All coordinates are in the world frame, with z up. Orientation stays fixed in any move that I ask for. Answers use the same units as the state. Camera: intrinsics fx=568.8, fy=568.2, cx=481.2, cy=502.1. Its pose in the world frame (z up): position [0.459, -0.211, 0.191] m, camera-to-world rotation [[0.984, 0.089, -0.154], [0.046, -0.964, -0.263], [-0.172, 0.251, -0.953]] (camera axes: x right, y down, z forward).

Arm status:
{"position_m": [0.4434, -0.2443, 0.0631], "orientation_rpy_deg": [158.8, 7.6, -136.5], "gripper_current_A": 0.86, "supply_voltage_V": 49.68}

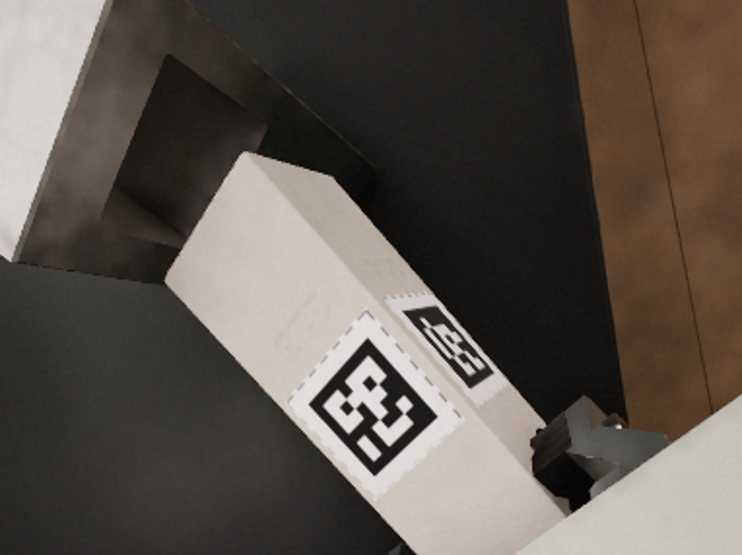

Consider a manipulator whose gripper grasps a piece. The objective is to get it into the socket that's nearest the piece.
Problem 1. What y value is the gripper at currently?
-0.2443
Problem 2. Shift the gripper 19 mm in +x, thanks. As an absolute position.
[0.4624, -0.2443, 0.0631]
